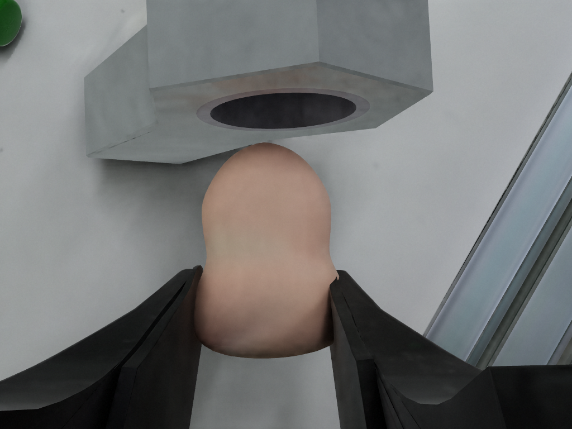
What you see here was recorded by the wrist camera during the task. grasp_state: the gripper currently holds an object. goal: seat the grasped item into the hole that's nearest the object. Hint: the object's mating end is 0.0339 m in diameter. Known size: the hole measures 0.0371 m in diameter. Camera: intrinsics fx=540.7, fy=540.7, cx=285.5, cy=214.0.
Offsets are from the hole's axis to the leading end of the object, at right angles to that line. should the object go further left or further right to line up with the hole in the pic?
further right
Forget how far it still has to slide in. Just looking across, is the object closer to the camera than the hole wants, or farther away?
farther away
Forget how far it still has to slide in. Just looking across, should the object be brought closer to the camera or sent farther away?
closer
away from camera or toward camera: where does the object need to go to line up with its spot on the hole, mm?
toward camera, 6.5 mm
